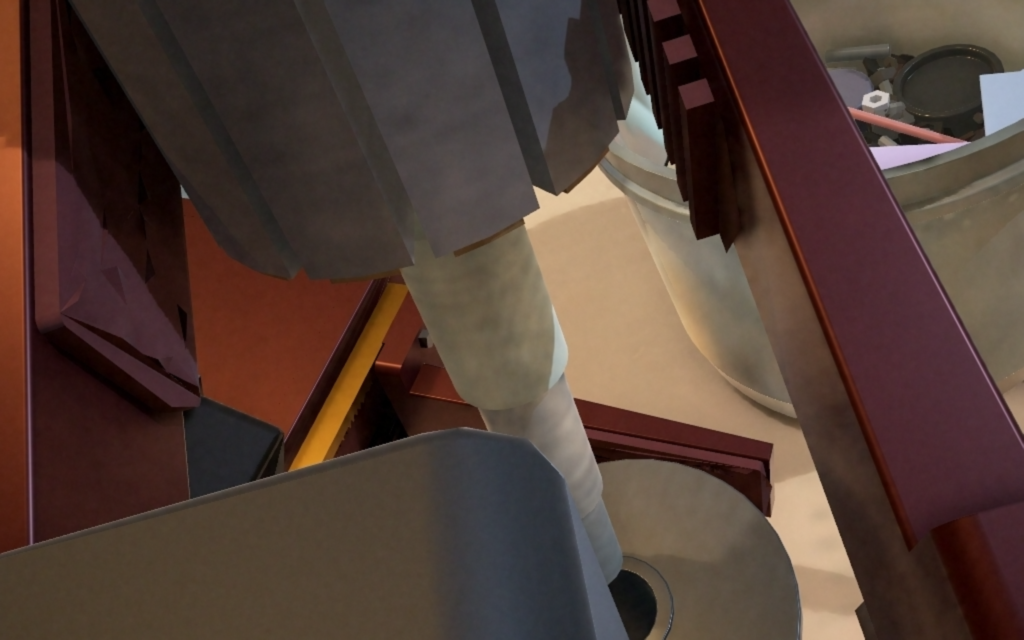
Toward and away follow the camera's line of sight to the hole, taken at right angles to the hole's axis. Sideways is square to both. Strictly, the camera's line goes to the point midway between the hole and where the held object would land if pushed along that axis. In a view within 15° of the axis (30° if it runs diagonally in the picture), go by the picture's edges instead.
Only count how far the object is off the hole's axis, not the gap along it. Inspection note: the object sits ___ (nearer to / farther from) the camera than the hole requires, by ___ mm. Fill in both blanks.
Farther from, 6.8 mm
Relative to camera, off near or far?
Far
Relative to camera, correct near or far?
Near
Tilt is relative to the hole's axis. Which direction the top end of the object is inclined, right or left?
It is inclined to the right.
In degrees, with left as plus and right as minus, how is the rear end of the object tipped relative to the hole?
-6°
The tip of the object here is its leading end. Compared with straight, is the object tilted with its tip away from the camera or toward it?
It's tilted with its tip toward the camera.
